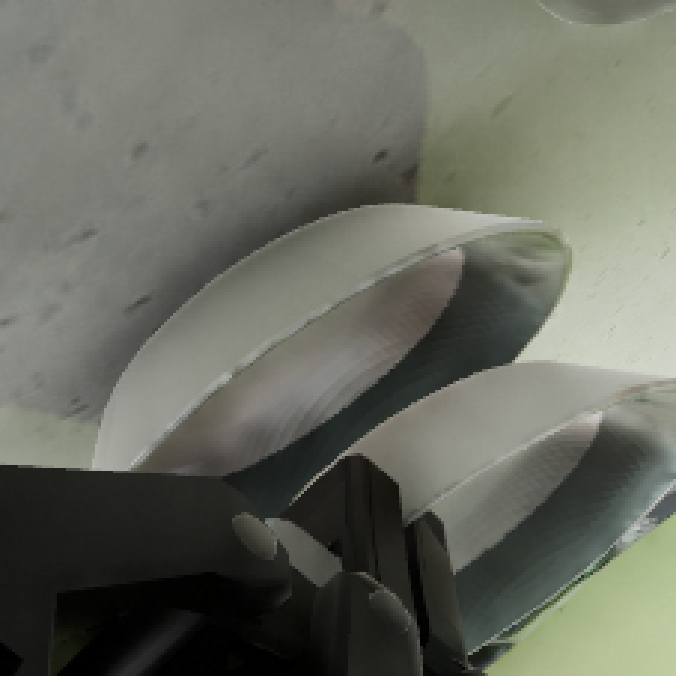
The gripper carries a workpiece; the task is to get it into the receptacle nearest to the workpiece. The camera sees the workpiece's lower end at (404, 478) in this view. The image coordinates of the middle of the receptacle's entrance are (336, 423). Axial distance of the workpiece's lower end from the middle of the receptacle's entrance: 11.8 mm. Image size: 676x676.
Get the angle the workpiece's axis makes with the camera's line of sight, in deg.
71

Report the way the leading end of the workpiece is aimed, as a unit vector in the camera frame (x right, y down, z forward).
[-0.55, -0.78, 0.30]

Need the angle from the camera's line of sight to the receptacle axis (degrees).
74

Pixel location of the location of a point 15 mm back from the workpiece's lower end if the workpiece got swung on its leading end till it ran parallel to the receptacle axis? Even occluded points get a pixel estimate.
(459, 555)

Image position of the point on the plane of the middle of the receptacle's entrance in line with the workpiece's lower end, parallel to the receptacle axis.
(361, 418)

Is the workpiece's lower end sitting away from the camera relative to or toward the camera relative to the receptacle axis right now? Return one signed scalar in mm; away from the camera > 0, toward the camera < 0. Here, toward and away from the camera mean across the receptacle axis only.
6.1

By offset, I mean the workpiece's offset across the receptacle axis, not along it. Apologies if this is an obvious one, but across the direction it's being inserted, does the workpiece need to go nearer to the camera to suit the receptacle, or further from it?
nearer

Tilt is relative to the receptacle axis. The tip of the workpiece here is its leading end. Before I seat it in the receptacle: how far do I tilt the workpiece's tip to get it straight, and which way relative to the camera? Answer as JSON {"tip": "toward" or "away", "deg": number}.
{"tip": "toward", "deg": 6}
